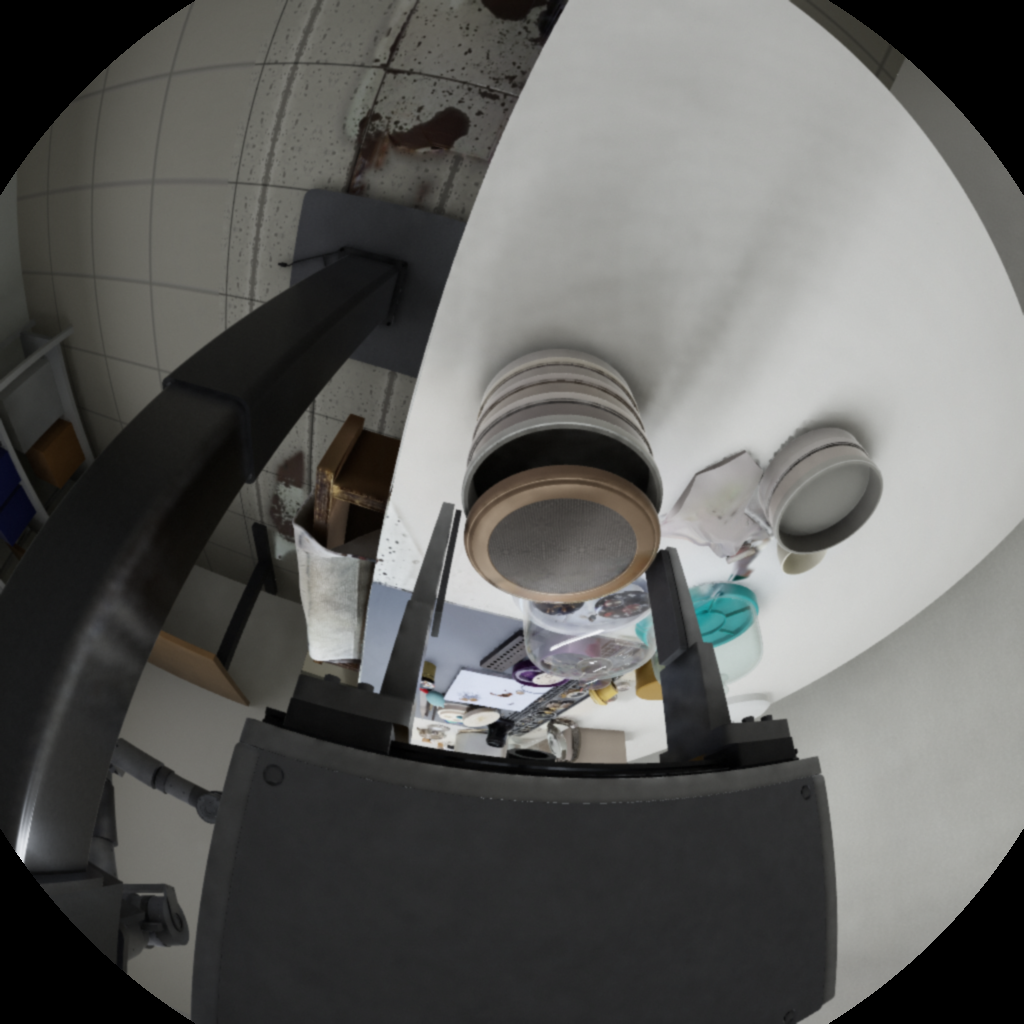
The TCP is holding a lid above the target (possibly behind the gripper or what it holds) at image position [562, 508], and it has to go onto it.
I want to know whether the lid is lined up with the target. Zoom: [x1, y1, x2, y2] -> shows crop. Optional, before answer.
[420, 340, 760, 680]
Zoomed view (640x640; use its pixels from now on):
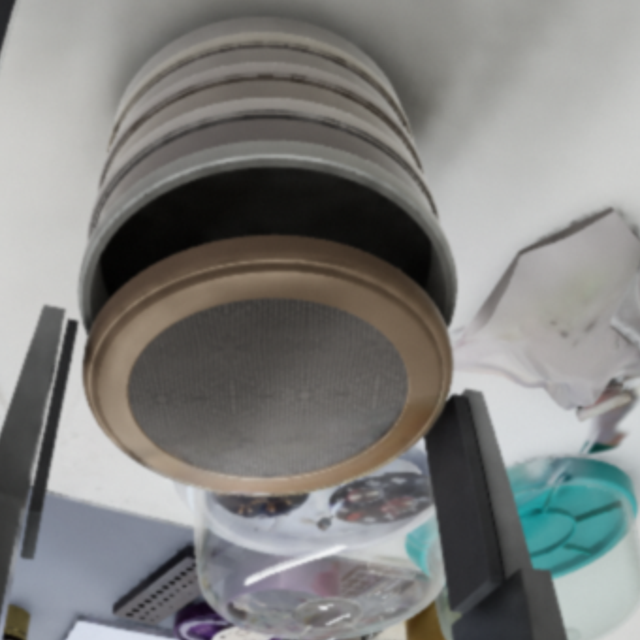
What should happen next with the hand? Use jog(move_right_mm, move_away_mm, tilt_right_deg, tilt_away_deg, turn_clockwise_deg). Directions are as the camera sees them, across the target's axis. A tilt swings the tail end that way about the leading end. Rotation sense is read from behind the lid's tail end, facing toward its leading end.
jog(0.6, -16.1, 0, 0, 0)
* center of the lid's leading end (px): (267, 378)
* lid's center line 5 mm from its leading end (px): (268, 399)
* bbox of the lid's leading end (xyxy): [84, 233, 449, 480]
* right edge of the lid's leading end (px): (449, 371)
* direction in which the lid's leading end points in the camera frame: [0.05, -0.71, 0.70]
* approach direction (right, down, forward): [0.06, -0.71, 0.70]
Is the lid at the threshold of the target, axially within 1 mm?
yes
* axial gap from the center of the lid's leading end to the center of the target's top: 0.9 mm
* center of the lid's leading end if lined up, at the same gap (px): (269, 320)
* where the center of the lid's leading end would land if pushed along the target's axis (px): (267, 375)
